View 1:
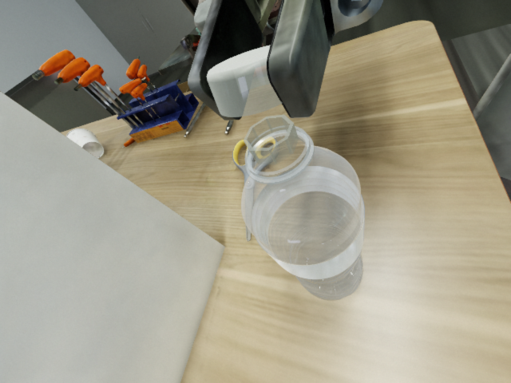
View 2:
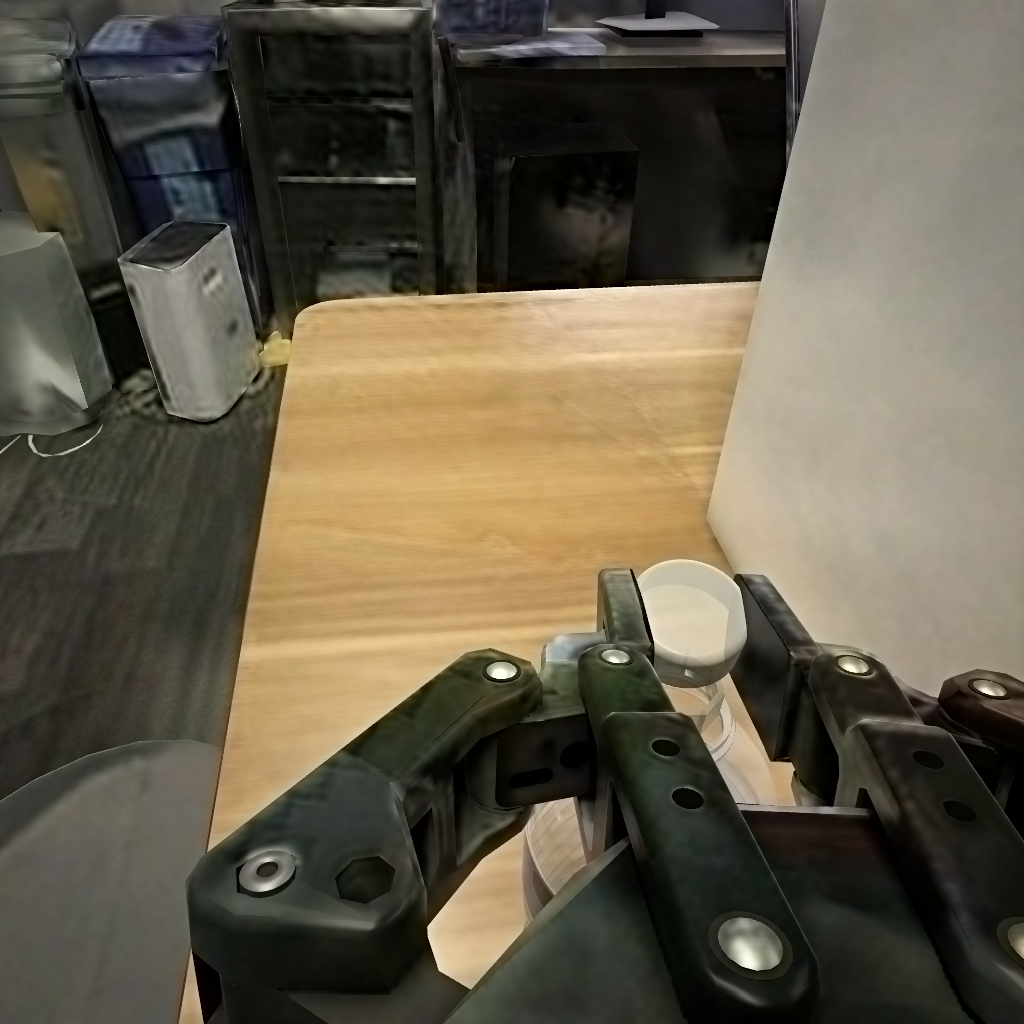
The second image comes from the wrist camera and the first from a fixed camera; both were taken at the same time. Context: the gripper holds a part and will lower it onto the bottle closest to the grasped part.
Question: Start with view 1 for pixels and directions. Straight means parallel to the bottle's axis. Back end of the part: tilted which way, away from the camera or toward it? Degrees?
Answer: Away from the camera, 10°

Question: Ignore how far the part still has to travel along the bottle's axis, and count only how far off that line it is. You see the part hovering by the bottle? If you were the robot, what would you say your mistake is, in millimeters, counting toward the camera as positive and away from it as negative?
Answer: +1.9 mm

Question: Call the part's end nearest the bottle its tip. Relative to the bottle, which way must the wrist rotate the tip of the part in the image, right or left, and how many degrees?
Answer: Right, 9 degrees

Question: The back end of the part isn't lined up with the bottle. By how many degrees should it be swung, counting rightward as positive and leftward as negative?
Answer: -9°

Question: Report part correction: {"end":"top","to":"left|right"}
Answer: {"end":"top","to":"left"}

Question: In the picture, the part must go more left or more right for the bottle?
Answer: More left

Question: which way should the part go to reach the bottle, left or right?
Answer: left
